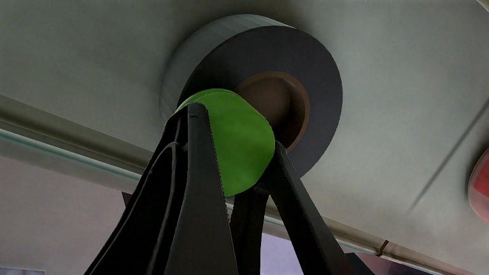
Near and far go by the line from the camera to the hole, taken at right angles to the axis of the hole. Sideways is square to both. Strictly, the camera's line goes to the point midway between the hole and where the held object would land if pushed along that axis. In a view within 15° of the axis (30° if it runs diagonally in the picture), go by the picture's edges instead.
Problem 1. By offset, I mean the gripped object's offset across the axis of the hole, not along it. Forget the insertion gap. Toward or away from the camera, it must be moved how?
Away from the camera
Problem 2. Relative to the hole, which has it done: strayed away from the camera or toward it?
toward
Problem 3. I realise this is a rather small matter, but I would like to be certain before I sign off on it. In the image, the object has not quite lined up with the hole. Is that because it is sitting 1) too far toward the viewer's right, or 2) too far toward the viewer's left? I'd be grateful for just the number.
2
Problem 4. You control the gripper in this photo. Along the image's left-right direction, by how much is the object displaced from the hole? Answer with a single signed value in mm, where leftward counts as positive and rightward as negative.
+15.6 mm
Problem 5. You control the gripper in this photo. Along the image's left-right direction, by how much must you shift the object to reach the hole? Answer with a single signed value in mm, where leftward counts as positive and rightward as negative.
-15.6 mm
